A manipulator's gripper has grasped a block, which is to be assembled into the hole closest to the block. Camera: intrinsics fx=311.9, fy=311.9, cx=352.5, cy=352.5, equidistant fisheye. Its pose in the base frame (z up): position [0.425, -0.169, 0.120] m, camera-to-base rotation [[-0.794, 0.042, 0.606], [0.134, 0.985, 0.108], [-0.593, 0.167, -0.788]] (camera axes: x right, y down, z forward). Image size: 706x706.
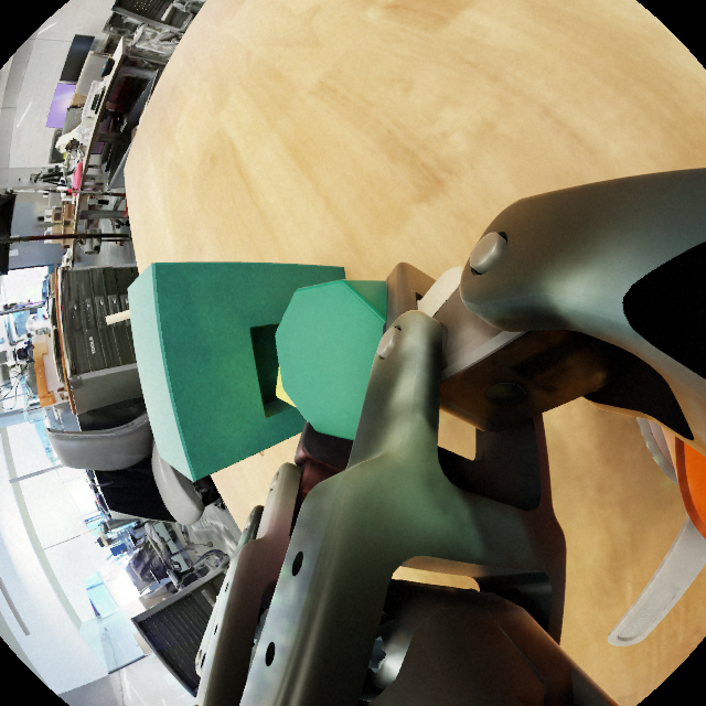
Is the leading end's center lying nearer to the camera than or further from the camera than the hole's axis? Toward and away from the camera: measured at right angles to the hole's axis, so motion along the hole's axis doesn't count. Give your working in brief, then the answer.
Leading end at (323, 350), hole at (291, 364)
Gap along the axis ≈ 39.0 mm
Pushed straight in, it lands at (254, 355)
Its miss has a component of 37.1 px nearer to the camera
Scale that way ≈ 1.82 px/mm
Offset = 37.1 / 1.82 = 20.4 mm
=> nearer

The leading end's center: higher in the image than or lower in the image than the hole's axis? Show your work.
Leading end at (323, 350), hole at (291, 364)
Gap along the axis ≈ 39.0 mm
Pushed straight in, it lands at (254, 355)
Its miss has a component of 10.8 px toward the top of the picture
Scale that way ≈ 2.34 px/mm
Offset = 10.8 / 2.34 = 4.6 mm
=> higher

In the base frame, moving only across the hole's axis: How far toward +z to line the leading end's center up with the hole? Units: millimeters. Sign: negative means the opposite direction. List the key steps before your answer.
Move toward the bottom of the picture ≈ 4.6 mm, along [0.00, 0.99, 0.15]
Move further from the camera ≈ 20.4 mm, along [0.00, 0.15, -0.99]
z: 4.6 × 0.15 + 20.4 × -0.99 = -19.5 mm
=> -19.5

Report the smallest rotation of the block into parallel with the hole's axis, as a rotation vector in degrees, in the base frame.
[0, -2, 2]

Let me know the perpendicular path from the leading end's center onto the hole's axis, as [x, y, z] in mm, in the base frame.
[0.0, 7.6, -19.4]

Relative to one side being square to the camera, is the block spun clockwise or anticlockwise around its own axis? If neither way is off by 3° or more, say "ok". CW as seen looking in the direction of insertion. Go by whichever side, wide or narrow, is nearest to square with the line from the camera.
anticlockwise

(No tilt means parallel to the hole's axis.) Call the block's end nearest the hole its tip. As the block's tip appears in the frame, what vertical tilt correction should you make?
Tip tilted down

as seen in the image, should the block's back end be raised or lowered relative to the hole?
it should be raised.

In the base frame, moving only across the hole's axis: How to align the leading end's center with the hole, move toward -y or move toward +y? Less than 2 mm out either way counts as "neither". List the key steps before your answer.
Move toward the bottom of the picture ≈ 4.6 mm, along [0.00, 0.99, 0.15]
Move further from the camera ≈ 20.4 mm, along [0.00, 0.15, -0.99]
y: 4.6 × 0.99 + 20.4 × 0.15 = 7.6 mm
=> +y

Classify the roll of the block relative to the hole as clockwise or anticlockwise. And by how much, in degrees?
0°

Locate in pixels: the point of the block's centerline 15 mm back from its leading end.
(361, 350)

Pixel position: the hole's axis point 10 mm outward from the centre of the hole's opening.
(306, 364)

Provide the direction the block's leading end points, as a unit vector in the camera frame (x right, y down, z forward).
[-0.78, 0.00, 0.63]

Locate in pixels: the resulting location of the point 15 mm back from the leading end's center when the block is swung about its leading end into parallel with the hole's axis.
(362, 348)
